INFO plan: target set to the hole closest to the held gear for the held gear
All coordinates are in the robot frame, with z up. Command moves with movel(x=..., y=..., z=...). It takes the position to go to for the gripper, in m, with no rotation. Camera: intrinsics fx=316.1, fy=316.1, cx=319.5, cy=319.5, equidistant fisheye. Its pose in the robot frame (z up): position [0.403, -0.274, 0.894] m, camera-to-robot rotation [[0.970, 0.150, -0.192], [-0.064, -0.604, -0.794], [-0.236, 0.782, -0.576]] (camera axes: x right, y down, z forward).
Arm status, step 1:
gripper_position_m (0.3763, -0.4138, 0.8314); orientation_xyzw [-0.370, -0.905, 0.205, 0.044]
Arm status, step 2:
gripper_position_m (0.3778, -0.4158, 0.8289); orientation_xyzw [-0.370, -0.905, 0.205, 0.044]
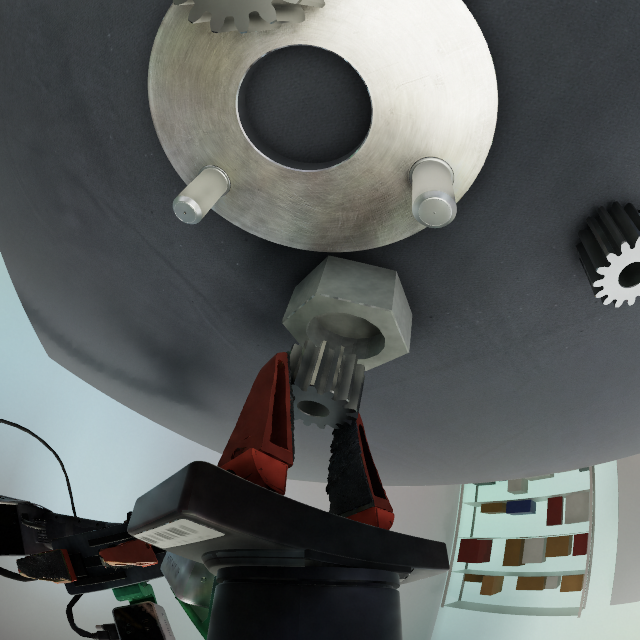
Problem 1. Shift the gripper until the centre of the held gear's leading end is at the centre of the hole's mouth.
movel(x=0.3848, y=-0.4142, z=0.8106)

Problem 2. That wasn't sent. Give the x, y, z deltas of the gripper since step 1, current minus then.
(0.0015, -0.0020, -0.0025)

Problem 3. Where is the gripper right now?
(0.3778, -0.4158, 0.8289)

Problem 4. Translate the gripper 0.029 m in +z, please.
movel(x=0.3778, y=-0.4158, z=0.8579)
